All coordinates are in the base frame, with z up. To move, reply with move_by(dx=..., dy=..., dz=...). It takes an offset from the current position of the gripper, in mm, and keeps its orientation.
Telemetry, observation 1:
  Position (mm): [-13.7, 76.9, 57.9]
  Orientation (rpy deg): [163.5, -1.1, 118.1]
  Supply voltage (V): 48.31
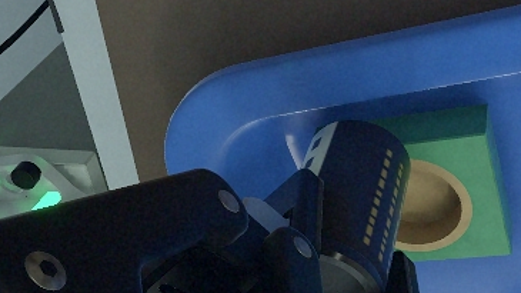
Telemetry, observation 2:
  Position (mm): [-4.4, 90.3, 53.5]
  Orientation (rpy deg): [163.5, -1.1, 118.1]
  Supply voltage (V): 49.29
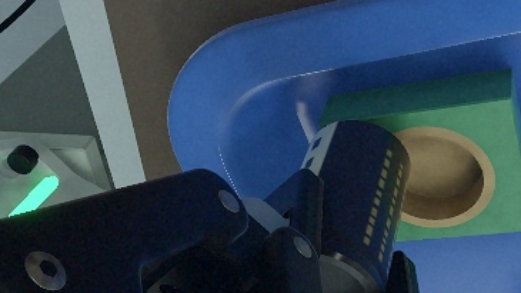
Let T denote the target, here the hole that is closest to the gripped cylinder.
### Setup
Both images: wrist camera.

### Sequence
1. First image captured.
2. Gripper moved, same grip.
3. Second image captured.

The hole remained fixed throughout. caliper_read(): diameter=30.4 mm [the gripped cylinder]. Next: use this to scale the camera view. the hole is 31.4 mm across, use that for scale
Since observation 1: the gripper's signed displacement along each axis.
[9.3, 13.4, -4.4]
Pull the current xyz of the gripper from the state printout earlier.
[-4.4, 90.3, 53.5]
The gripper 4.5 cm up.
move_by(dx=0.0, dy=0.0, dz=45.0)
